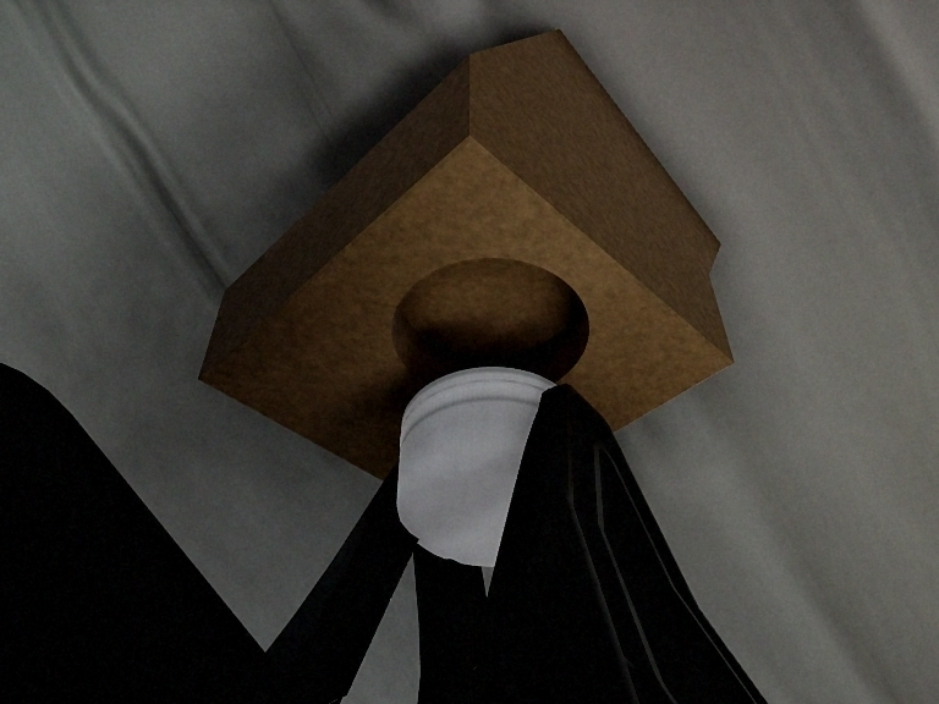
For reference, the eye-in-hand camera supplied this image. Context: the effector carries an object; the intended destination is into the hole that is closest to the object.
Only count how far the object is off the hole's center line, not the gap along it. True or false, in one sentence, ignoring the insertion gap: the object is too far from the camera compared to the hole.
True, it is too far from the camera.
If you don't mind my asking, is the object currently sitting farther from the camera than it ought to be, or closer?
farther
